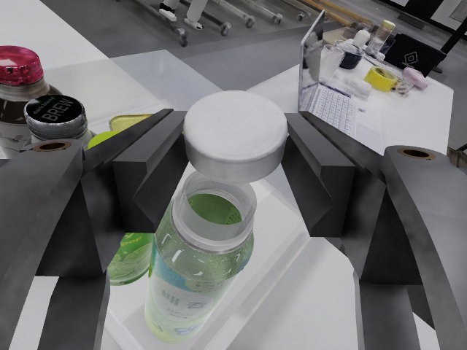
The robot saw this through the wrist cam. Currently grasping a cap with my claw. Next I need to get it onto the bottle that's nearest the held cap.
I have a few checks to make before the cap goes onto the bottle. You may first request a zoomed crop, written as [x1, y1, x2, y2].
[130, 70, 310, 250]
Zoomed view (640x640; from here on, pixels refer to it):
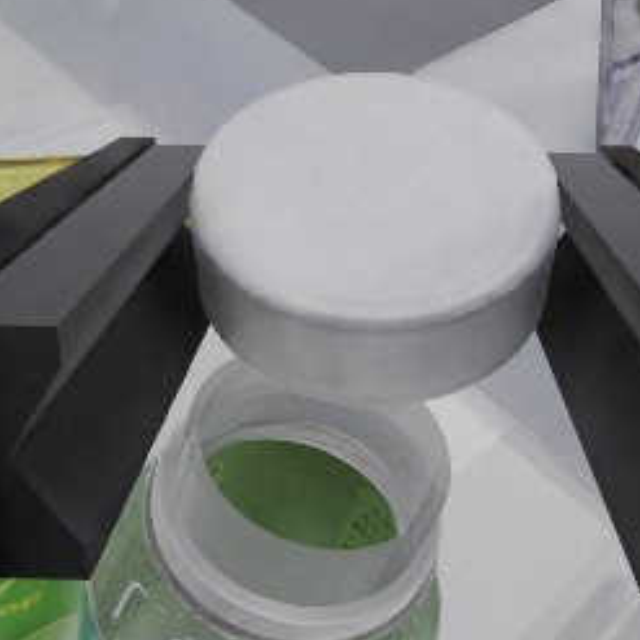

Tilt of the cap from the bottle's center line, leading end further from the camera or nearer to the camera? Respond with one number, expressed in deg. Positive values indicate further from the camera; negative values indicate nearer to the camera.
10

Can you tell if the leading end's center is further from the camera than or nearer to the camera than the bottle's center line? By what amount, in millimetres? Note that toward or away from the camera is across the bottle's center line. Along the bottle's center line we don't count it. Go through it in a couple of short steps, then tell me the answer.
Leading end at (373, 264), bottle at (322, 442)
Gap along the axis ≈ 23.2 mm
Pushed straight on, it lands at (327, 392)
Its miss has a component of 48.6 px further from the camera
Scale that way ≈ 5.72 px/mm
Offset = 48.6 / 5.72 = 8.5 mm
Answer: 8.5 mm further

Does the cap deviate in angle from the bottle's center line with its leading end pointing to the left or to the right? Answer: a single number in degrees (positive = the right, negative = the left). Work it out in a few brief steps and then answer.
Leading end at (373, 264)
10 mm back along its center line: (375, 201)
If it were straight, that would be at (398, 197)
The difference has a component of 20.0 px to the left
At about 9.2 px/mm, that's 20.0 / 9.2 = 2.2 mm
Its top leans asin(2.2 / 10) = 13° that way, so its leading end points to the right
Answer: 13

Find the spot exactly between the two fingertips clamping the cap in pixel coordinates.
(375, 223)

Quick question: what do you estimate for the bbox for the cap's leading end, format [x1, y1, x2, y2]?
[199, 150, 547, 407]

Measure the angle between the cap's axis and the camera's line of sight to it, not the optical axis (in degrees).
43

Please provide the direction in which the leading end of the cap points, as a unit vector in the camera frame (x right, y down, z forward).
[-0.01, 0.60, 0.80]

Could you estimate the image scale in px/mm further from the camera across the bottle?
6.0

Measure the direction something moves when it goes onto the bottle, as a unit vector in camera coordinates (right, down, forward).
[-0.26, 0.66, 0.71]

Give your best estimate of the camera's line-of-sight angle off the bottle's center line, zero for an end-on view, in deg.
40

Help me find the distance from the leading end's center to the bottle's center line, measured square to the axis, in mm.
8.7
